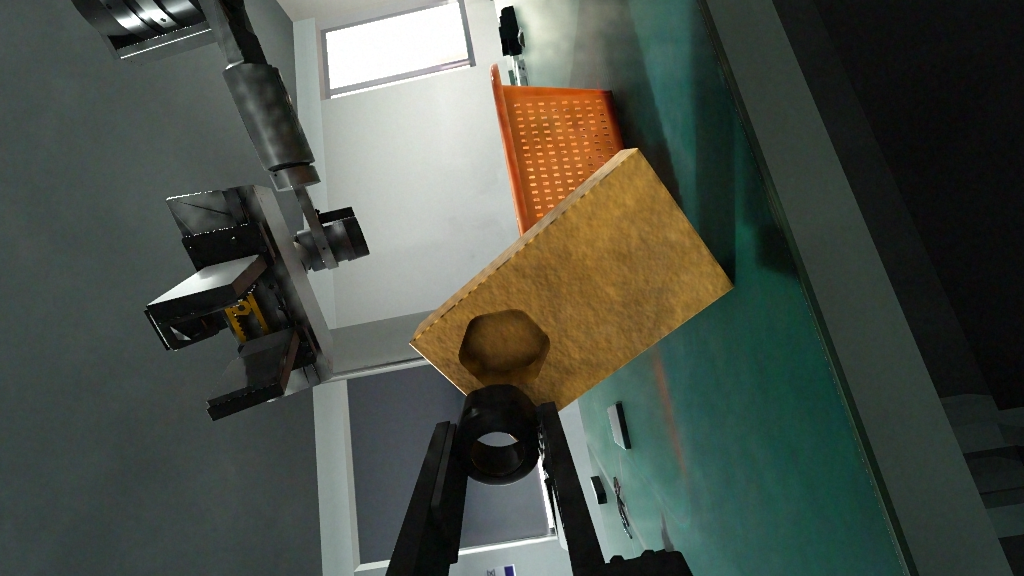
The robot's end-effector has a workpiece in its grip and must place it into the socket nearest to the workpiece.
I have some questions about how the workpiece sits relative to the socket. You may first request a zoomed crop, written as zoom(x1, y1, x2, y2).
zoom(310, 250, 630, 570)
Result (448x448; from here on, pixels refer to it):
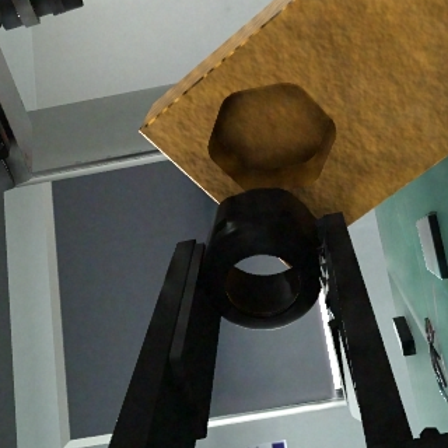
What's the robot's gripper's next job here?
Tilt the workpiece's tail end 4° away from the camera, pivoting on its leading end. Move the workpiece 2 mm right and 32 mm toward the camera. Then push it straight in.
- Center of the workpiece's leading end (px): (264, 234)
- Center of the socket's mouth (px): (272, 140)
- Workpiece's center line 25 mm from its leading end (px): (262, 285)
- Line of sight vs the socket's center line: 29°
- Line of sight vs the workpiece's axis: 36°
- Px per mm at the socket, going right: 2.8
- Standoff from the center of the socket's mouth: 11 mm
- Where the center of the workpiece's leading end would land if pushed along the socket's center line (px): (264, 215)
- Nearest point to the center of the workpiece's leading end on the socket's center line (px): (271, 156)
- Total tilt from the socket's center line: 4°
